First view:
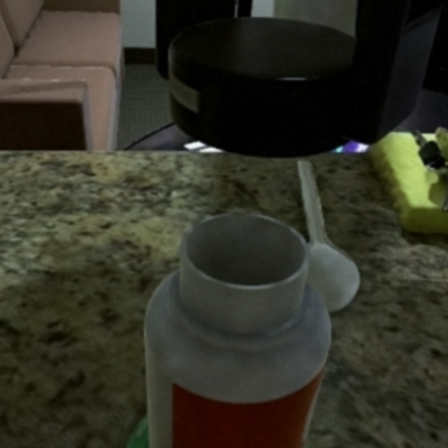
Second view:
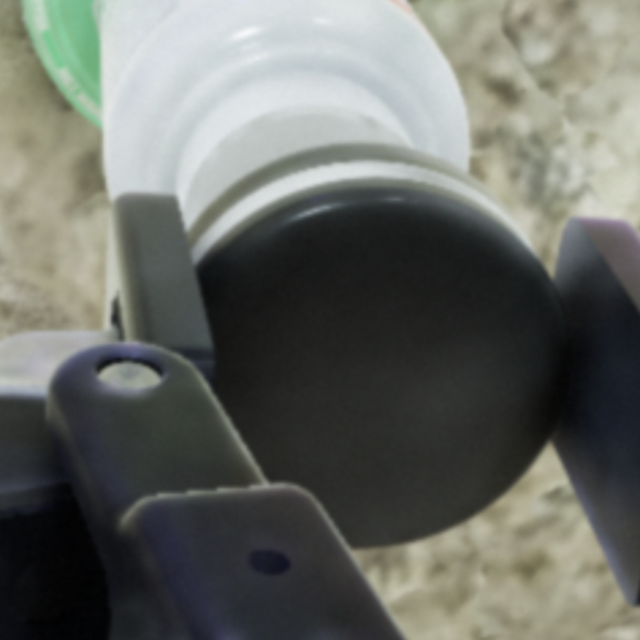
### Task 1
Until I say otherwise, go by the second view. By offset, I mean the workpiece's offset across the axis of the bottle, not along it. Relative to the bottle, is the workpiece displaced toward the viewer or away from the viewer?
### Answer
Toward the viewer
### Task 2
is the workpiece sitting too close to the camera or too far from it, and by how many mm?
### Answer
too close to the camera, 3.0 mm
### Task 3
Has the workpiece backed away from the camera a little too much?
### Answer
No
